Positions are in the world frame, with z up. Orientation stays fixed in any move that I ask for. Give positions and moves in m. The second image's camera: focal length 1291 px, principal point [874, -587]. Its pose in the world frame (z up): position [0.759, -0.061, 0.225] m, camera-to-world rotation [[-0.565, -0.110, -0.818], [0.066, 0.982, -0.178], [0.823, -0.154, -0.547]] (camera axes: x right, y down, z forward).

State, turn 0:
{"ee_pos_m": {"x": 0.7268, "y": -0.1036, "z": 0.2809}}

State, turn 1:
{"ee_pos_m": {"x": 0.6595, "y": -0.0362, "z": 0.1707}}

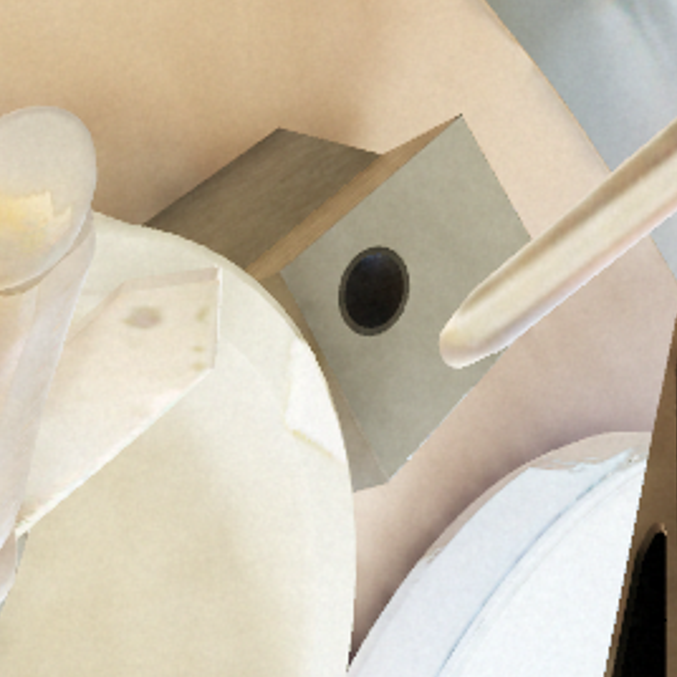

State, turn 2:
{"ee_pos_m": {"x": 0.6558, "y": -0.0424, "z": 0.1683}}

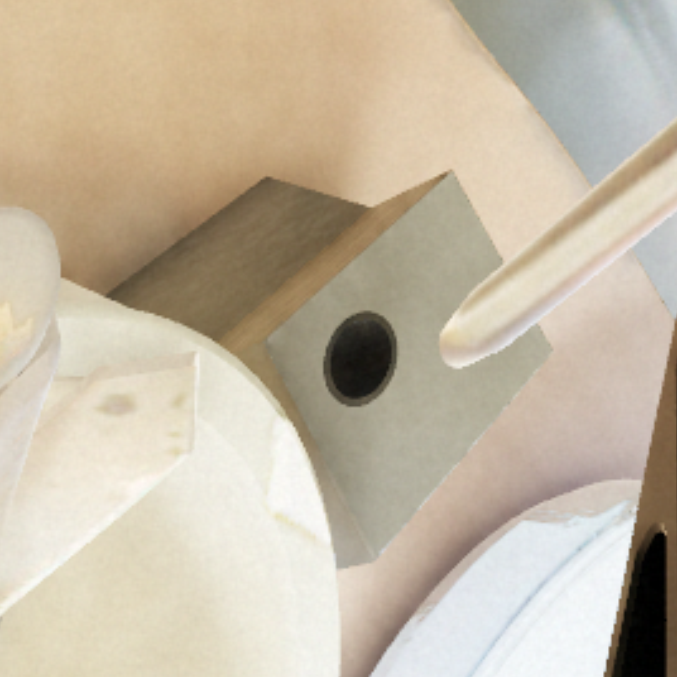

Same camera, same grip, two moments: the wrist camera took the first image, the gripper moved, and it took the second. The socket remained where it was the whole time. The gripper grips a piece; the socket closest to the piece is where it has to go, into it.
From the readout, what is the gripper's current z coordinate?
0.1683
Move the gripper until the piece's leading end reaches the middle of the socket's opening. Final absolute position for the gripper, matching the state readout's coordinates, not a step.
{"x": 0.6484, "y": -0.0311, "z": 0.1389}
